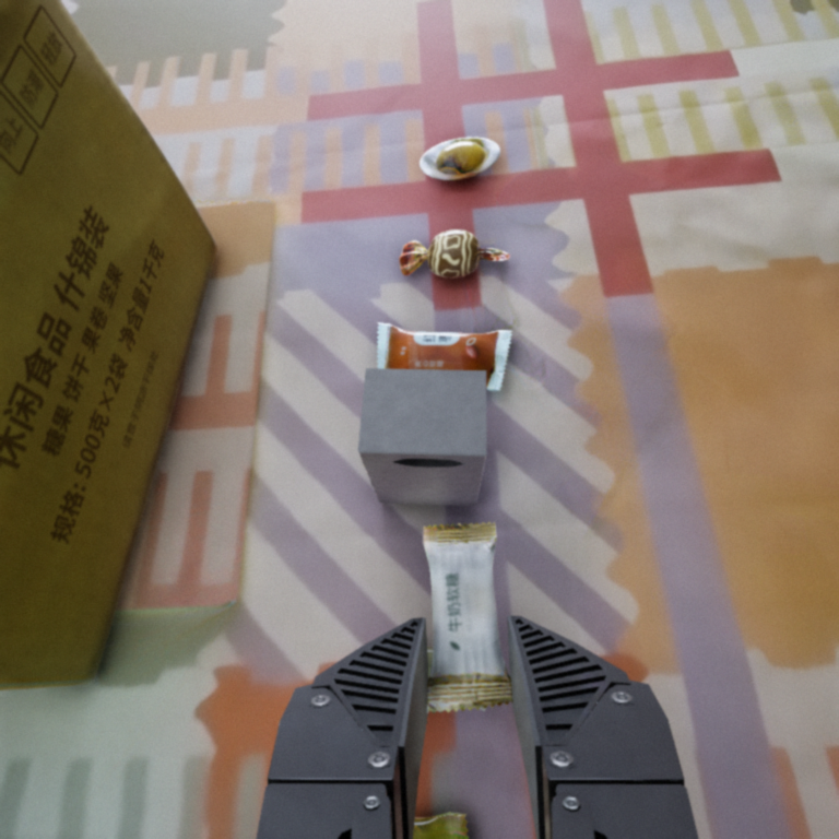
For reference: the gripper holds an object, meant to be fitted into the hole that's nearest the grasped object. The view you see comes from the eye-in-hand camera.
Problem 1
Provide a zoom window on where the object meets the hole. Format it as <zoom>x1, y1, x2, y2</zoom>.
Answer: <zoom>280, 390, 670, 780</zoom>
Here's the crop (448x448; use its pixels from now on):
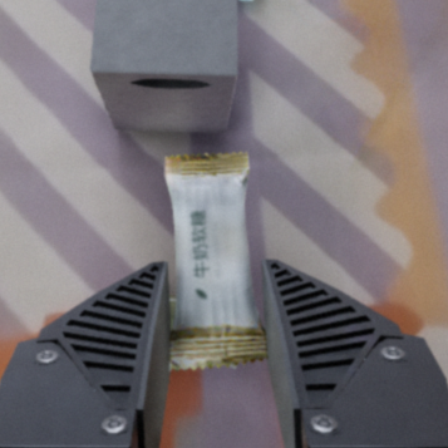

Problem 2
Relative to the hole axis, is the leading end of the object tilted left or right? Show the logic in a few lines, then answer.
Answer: Leading end at (206, 153)
50 mm back along its center line: (218, 334)
If it were straight, that would be at (203, 334)
The difference has a component of 14.5 px right
At about 3.7 px/mm, that's 14.5 / 3.7 = 3.9 mm
Its tail end leans asin(3.9 / 50) = 4° that way, so its leading end points left
So: Left

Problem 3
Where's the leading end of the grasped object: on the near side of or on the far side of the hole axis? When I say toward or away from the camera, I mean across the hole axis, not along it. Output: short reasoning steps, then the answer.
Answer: Leading end at (206, 153), hole at (171, 84)
Gap along the axis ≈ 19.3 mm
Pushed straight in, it lands at (207, 92)
Its miss has a component of 7.6 px to the far side
Scale that way ≈ 1.02 px/mm
Offset = 7.6 / 1.02 = 7.5 mm
So: Far side

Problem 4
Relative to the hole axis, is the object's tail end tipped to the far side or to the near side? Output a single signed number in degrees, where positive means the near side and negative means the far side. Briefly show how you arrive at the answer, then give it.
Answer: If it were straight, the object would be seen about 77° from end-on
It's seen about 73° from end-on
Its tail end leans 77 - 73 = 4° to the near side, so its leading end points to the far side
So: 4

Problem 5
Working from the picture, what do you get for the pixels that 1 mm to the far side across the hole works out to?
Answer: 1.1

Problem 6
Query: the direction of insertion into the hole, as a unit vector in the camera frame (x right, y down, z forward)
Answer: [0.04, -0.92, 0.40]

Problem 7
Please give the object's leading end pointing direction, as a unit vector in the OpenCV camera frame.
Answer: [-0.03, -0.88, 0.47]

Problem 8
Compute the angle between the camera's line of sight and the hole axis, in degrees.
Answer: 71°

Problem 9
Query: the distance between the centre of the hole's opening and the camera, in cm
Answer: 19.5 cm

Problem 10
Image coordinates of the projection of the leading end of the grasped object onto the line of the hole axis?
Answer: (169, 146)
